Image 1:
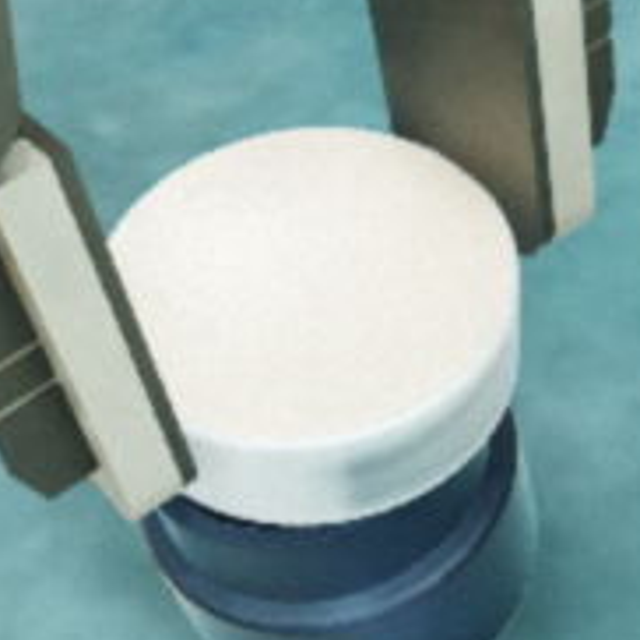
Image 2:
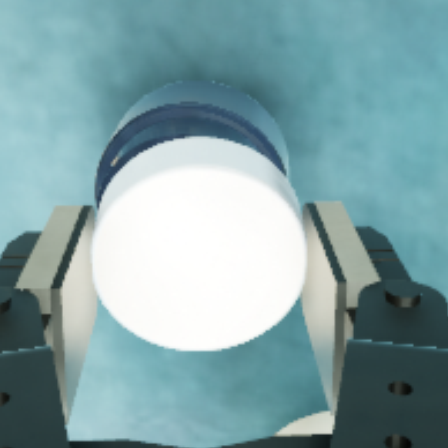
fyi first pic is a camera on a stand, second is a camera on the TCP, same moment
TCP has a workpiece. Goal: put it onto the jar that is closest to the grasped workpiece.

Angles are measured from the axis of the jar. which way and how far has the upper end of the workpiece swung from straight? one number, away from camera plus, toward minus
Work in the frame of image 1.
-3°
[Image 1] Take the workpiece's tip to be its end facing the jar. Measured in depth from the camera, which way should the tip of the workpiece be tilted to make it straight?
Toward the camera
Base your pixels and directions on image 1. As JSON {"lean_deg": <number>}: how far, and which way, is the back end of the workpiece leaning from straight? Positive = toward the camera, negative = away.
{"lean_deg": 3}
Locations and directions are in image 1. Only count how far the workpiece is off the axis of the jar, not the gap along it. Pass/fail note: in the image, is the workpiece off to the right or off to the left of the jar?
Off to the right
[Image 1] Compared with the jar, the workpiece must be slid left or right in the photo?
Left
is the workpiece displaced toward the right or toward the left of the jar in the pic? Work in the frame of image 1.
toward the right
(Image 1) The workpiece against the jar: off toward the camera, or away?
away
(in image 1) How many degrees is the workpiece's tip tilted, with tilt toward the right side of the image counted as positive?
-7°
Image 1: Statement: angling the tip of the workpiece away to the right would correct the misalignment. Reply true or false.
true
